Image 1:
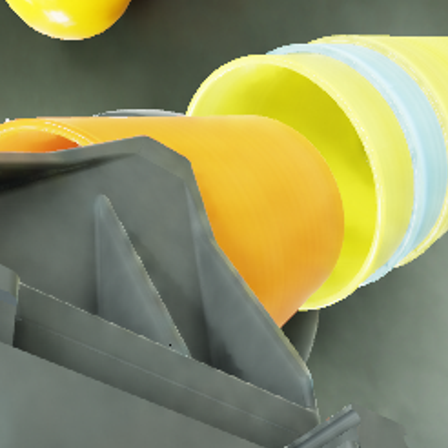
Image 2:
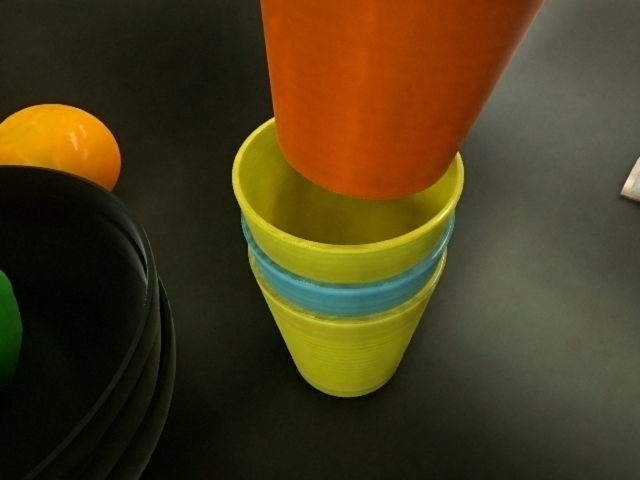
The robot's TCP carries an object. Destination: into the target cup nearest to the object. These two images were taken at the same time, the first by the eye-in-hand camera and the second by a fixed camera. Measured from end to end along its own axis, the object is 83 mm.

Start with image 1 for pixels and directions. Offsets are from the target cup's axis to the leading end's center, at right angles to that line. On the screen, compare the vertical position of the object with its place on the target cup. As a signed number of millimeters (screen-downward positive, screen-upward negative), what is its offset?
+5.2 mm

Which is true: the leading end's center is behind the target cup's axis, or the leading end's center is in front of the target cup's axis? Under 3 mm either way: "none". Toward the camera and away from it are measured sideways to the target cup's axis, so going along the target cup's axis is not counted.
In front

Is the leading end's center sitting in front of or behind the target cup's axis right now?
In front

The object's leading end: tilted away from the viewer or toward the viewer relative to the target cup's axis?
Away

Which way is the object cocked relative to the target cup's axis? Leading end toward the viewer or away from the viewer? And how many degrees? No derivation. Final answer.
Away, 8°

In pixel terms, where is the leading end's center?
(261, 210)

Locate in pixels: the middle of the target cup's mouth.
(272, 186)

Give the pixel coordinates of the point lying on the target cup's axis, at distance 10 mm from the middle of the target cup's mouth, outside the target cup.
(249, 195)

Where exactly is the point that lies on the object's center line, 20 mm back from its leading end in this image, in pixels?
(220, 227)

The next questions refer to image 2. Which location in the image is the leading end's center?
(363, 143)

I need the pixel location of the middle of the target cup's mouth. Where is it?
(346, 164)

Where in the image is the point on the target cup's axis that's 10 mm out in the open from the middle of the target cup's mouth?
(346, 140)

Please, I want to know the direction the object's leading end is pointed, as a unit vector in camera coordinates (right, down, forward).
[-0.10, 0.68, 0.73]

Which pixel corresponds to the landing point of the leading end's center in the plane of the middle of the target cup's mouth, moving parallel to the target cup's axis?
(362, 172)

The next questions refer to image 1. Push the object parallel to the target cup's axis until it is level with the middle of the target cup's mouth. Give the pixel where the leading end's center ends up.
(288, 199)

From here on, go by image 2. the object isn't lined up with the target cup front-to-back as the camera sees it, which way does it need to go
back, away from the camera

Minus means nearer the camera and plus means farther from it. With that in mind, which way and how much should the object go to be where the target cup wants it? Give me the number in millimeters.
+4.3 mm

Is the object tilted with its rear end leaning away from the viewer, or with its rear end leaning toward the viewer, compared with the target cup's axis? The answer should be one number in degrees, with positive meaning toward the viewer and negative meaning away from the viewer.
-1
